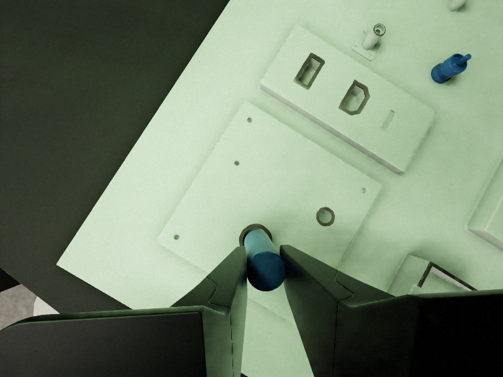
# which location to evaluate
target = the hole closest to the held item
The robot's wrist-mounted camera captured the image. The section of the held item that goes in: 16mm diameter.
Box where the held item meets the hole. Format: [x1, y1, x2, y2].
[200, 210, 300, 310]
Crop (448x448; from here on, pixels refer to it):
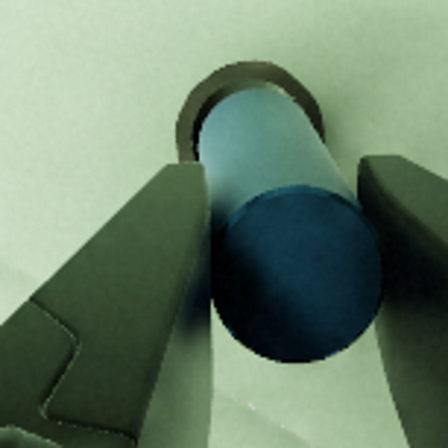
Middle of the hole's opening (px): (250, 138)
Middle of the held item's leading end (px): (256, 146)
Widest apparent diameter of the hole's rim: 119 px
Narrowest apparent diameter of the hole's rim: 116 px
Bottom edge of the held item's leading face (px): (256, 204)
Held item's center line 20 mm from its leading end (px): (269, 185)
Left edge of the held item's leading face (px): (198, 146)
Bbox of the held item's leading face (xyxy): [198, 88, 314, 204]
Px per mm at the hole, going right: 6.8
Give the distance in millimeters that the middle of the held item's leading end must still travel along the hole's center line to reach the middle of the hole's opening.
Unclear from nearly end-on: roughly 0 to 16 mm. A look from the side would help.
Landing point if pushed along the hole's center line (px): (252, 135)
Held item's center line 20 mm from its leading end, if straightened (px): (270, 179)
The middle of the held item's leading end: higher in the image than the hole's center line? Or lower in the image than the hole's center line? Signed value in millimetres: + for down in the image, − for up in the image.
-0.5
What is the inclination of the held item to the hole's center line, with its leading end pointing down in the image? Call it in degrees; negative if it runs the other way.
-2
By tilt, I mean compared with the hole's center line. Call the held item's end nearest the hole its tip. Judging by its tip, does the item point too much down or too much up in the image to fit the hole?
up
